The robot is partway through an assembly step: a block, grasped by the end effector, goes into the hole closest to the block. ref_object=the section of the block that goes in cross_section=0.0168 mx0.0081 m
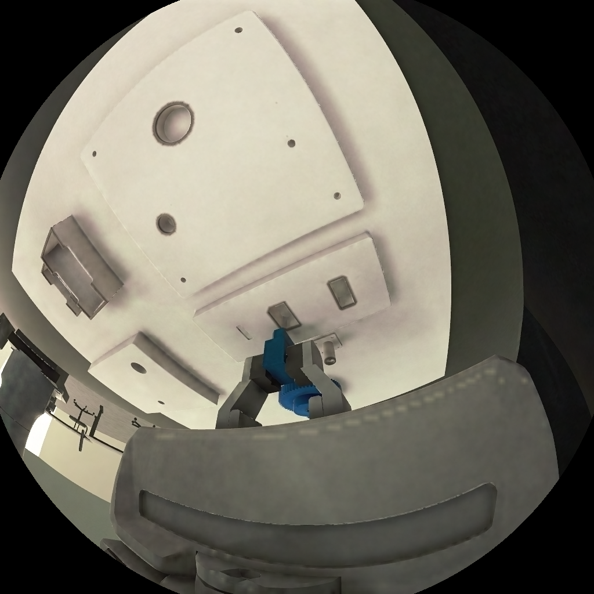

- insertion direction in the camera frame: [-0.03, -0.61, 0.79]
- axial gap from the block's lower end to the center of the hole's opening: 6.5 mm
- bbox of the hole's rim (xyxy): [268, 303, 299, 329]
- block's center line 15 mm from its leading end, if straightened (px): [283, 358]
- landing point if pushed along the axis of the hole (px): [283, 330]

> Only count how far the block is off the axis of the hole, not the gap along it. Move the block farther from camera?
No

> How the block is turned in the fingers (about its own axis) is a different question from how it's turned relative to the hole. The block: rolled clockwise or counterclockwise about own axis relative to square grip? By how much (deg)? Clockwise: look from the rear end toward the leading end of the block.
0°
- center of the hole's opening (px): [283, 317]

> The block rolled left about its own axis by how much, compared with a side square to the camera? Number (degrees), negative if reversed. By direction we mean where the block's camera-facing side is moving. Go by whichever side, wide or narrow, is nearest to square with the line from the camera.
28
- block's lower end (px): [283, 338]

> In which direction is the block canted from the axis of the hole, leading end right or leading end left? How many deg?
right, 1°
